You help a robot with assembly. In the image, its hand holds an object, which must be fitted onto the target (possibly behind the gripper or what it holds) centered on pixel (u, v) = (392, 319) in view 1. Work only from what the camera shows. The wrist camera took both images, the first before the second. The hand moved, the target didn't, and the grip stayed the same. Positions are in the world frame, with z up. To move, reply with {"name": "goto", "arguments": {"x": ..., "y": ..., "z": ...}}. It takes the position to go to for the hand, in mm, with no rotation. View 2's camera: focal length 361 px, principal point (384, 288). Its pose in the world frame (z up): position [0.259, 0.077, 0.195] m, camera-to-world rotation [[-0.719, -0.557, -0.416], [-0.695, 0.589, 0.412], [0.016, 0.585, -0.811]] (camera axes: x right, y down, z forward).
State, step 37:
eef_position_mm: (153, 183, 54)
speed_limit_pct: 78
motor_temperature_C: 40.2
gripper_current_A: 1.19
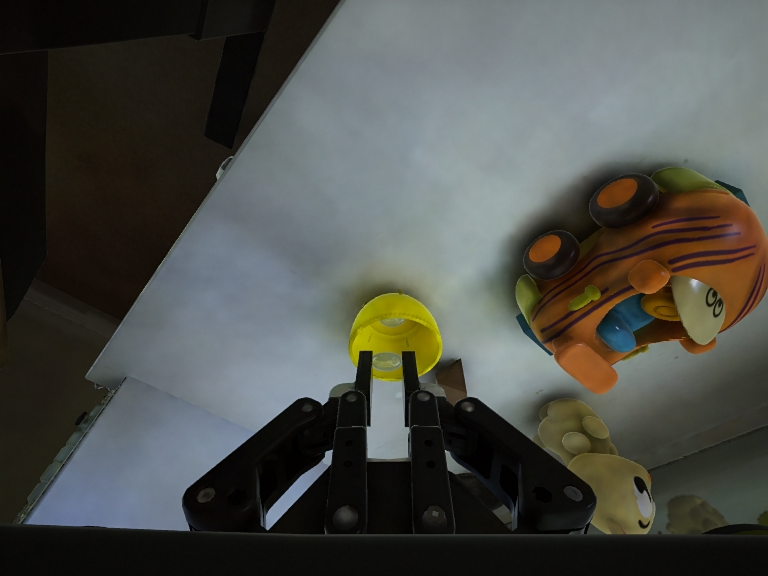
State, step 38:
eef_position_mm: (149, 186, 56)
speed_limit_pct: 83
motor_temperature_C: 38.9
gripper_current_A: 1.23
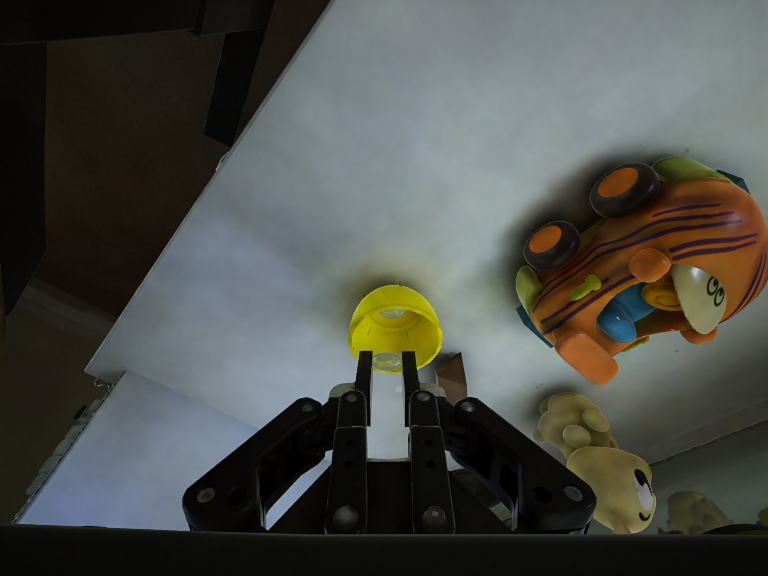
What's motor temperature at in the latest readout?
38.9 C

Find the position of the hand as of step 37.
(153, 183, 54)

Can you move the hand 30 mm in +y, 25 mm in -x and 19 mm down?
{"name": "goto", "arguments": {"x": 124, "y": 216, "z": 37}}
